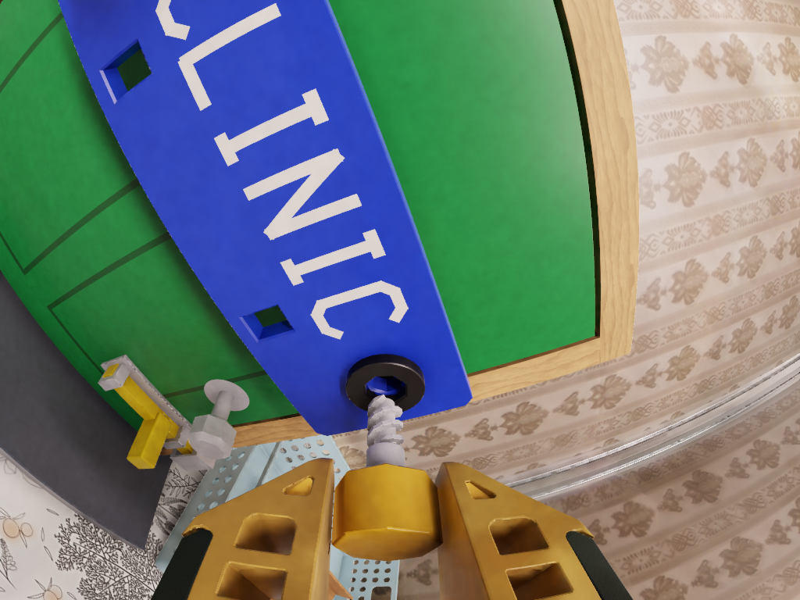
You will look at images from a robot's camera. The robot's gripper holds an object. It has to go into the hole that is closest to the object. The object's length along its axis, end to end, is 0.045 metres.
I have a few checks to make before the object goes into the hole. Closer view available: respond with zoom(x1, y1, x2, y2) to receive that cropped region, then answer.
zoom(280, 350, 480, 550)
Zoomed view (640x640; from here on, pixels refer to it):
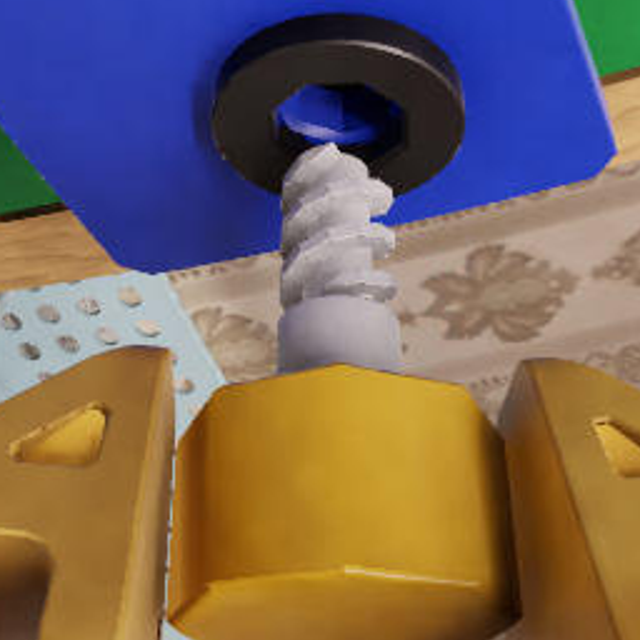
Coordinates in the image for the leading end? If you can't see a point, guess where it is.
(336, 171)
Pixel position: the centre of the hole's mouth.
(338, 131)
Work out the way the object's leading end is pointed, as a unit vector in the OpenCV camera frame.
[-0.04, -0.58, 0.82]
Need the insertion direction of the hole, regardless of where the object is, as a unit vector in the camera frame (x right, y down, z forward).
[-0.03, -0.58, 0.81]
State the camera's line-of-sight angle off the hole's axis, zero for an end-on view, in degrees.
49°
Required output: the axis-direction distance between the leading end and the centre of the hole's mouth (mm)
3 mm
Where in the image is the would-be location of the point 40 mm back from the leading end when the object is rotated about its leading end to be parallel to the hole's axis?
(337, 574)
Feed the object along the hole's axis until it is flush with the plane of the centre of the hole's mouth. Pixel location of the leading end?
(336, 149)
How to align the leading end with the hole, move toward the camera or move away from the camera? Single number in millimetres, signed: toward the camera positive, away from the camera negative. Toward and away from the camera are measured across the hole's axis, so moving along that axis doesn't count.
+3
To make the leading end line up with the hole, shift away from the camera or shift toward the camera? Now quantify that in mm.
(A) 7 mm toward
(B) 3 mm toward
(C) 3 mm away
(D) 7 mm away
B
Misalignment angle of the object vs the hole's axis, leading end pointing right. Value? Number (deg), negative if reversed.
-1
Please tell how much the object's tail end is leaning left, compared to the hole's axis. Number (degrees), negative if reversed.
-1
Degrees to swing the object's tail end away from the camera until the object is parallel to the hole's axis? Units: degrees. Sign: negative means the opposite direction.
0
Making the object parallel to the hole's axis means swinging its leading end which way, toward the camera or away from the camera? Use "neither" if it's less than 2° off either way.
neither
